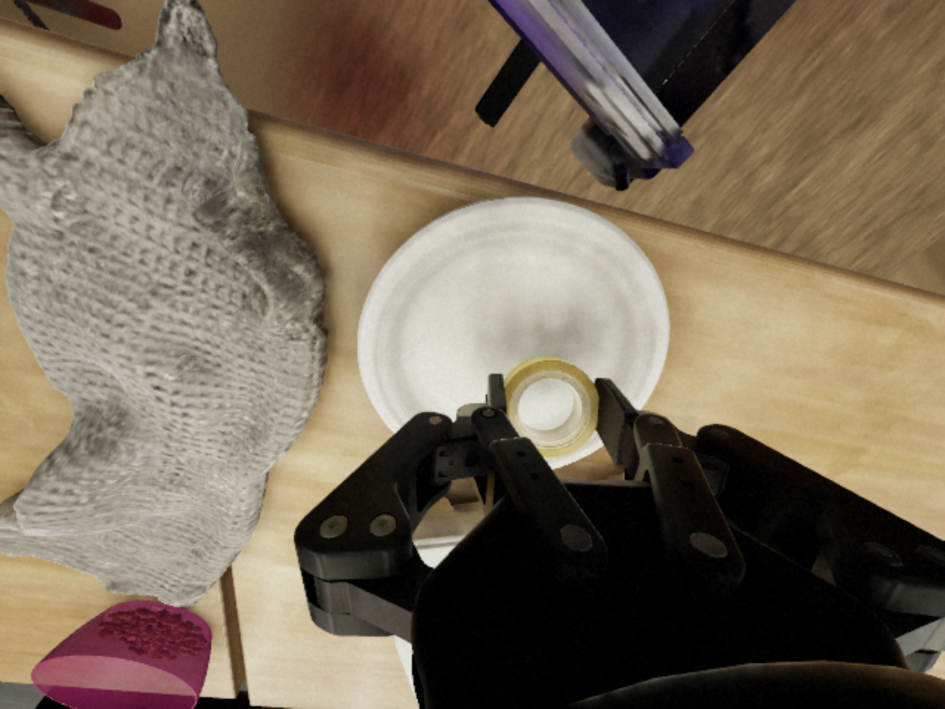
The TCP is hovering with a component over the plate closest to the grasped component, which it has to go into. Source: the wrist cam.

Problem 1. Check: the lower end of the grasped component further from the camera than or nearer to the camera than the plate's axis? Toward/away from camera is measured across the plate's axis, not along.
further

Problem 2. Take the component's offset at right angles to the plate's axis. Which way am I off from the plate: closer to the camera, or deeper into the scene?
Deeper into the scene.

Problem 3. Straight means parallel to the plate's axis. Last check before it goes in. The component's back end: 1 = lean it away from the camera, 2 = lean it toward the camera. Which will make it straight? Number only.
1

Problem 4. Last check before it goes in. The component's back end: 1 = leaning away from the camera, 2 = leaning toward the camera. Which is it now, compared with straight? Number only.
2

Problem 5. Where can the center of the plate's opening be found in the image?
(513, 368)

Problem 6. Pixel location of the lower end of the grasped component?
(544, 402)

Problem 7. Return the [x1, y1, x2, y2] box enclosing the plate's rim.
[372, 220, 655, 470]

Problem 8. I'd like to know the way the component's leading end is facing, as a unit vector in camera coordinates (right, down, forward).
[0.02, -0.12, 0.99]

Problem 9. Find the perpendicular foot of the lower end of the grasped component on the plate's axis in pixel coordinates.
(516, 379)

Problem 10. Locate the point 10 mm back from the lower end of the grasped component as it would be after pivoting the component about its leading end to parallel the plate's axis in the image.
(548, 414)

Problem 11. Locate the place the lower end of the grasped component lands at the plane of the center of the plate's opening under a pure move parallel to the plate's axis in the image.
(540, 390)
